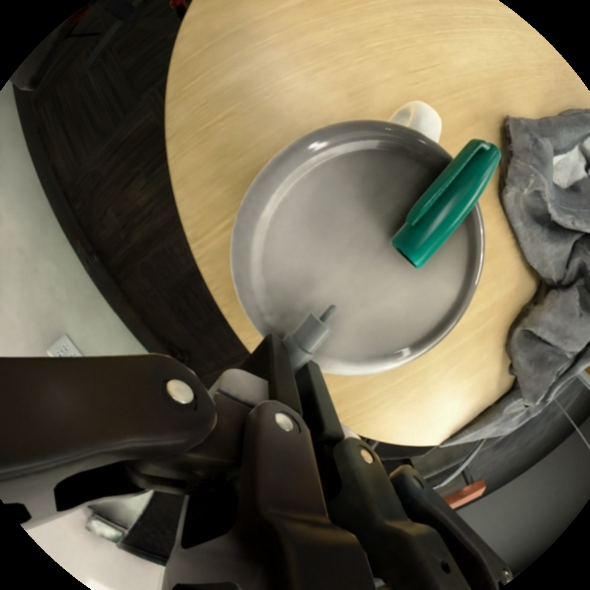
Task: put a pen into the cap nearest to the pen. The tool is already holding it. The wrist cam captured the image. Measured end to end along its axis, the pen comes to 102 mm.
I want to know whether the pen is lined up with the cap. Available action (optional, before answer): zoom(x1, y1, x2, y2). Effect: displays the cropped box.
zoom(250, 170, 460, 380)
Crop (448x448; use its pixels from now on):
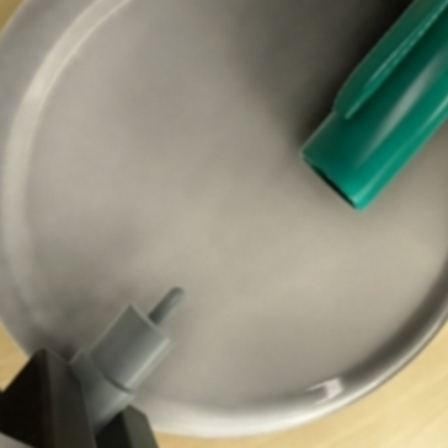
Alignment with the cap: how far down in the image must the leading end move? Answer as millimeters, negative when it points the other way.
4.8
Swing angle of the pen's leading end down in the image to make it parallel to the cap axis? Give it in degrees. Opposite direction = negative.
4
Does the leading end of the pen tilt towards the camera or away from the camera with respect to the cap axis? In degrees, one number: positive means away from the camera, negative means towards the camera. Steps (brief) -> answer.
Leading end at (182, 288)
20 mm back along its center line: (98, 384)
If it were straight, that would be at (98, 373)
The difference has a component of 10.5 px towards the camera
At about 2.94 px/mm, that's 10.5 / 2.94 = 3.6 mm
Its rear end leans asin(3.6 / 20) = 10° that way, so its leading end points away from the camera
Final answer: 10
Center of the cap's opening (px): (329, 182)
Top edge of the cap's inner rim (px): (301, 155)
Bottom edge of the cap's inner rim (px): (356, 209)
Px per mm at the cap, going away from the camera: 0.6
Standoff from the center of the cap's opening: 26.4 mm
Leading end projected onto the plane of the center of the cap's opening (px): (305, 158)
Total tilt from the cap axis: 11°
